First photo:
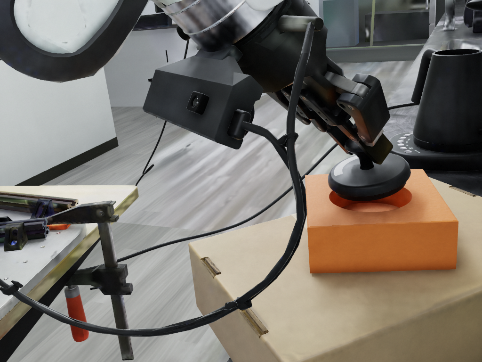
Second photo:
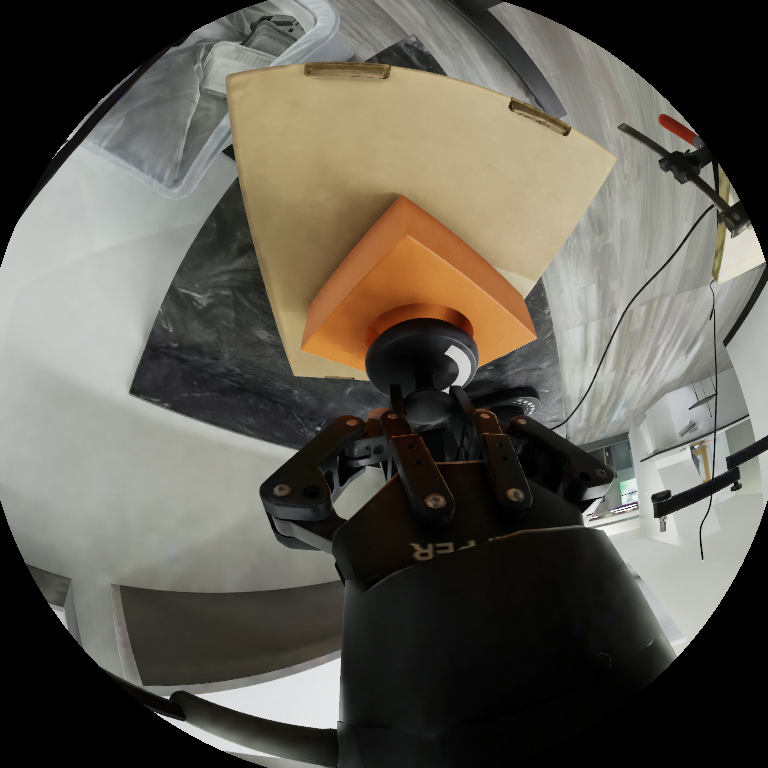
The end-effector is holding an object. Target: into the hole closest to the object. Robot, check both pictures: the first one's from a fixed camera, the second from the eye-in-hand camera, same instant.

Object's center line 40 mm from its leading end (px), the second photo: (426, 405)
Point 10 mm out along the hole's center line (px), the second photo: (420, 351)
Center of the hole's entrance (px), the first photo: (369, 195)
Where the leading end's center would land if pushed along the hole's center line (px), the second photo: (420, 340)
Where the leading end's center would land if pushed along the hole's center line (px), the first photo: (369, 195)
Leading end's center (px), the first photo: (369, 183)
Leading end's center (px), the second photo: (421, 355)

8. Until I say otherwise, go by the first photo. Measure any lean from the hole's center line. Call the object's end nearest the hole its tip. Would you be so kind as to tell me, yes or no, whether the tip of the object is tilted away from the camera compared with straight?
Yes

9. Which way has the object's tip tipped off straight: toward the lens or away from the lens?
Away from the lens, by 7°.

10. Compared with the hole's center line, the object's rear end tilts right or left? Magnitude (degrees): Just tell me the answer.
Left, 7 deg

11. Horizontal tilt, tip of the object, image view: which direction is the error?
Right
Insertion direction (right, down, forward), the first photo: [0.09, 0.93, 0.34]
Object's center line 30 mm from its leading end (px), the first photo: (365, 154)
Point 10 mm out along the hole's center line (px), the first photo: (369, 185)
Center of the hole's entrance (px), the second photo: (419, 340)
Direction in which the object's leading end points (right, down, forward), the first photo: [0.24, 0.88, 0.41]
